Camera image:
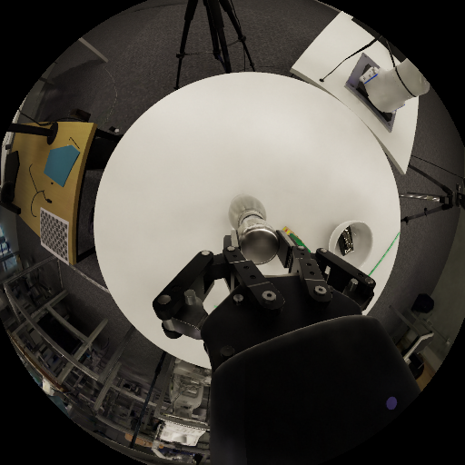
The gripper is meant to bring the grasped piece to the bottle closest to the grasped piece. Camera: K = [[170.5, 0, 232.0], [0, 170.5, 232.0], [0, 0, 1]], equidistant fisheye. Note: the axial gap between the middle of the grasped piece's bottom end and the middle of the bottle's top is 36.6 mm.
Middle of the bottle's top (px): (253, 227)
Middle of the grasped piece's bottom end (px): (254, 236)
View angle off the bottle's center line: 14°
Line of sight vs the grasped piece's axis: 26°
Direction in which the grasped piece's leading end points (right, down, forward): [-0.06, -0.37, 0.93]
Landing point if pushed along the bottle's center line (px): (251, 228)
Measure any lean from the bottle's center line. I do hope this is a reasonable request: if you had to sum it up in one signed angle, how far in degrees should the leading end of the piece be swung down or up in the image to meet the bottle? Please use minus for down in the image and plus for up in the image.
-8°
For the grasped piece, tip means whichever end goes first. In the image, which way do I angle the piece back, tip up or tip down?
Tip down
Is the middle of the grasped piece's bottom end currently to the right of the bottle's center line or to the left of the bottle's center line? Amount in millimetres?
Left, 2.2 mm
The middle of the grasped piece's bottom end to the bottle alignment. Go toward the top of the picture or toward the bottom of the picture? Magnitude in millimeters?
Up, 1.4 mm
